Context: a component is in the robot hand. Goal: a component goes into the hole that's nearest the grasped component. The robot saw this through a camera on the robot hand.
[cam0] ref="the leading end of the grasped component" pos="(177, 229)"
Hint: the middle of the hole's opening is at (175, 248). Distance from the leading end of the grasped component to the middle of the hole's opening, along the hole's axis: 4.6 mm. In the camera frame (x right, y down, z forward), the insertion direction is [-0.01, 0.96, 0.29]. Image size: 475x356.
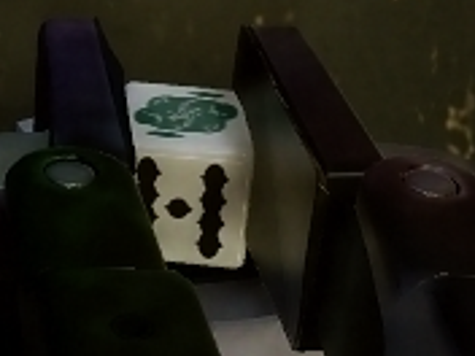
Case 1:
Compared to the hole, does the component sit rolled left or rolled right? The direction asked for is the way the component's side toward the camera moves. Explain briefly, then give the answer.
Across its leading end, its midline runs from (112, 222) to (244, 236)
Matched to the hole, that would run from (116, 238) to (238, 220)
So it's rolled about 26° left
=> Left
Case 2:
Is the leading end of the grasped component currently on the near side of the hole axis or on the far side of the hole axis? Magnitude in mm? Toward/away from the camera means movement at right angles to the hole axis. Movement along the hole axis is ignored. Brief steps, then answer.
Leading end at (177, 229), hole at (175, 248)
Gap along the axis ≈ 4.6 mm
Pushed straight in, it lands at (175, 263)
Its miss has a component of 14.7 px to the near side
Scale that way ≈ 3.23 px/mm
Offset = 14.7 / 3.23 = 4.6 mm
=> Near side, 4.6 mm
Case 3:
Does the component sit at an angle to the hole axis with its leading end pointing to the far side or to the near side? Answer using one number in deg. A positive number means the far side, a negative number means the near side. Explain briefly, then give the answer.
Leading end at (177, 229)
10 mm back along its center line: (184, 158)
If it were straight, that would be at (182, 151)
The difference has a component of 5.0 px to the near side
At about 2.81 px/mm, that's 5.0 / 2.81 = 1.8 mm
Its tail end leans asin(1.8 / 10) = 10° that way, so its leading end points to the far side
=> 10
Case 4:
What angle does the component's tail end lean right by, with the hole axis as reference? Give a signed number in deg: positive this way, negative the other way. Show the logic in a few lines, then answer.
Leading end at (177, 229)
10 mm back along its center line: (184, 158)
If it were straight, that would be at (182, 151)
The difference has a component of 1.9 px right
At about 8.55 px/mm, that's 1.9 / 8.55 = 0.2 mm
Its tail end leans asin(0.2 / 10) = 1° that way, so its leading end points left
=> 1
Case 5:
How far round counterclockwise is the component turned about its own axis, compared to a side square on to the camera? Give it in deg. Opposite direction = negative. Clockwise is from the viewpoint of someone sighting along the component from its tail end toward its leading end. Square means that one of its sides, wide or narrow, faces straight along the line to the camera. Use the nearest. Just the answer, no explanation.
0
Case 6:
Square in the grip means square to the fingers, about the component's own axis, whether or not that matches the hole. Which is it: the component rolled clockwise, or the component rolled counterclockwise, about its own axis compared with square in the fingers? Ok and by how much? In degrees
Clockwise, 11°
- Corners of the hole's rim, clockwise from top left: (87, 228), (208, 217), (269, 270), (137, 283)
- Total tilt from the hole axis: 10°
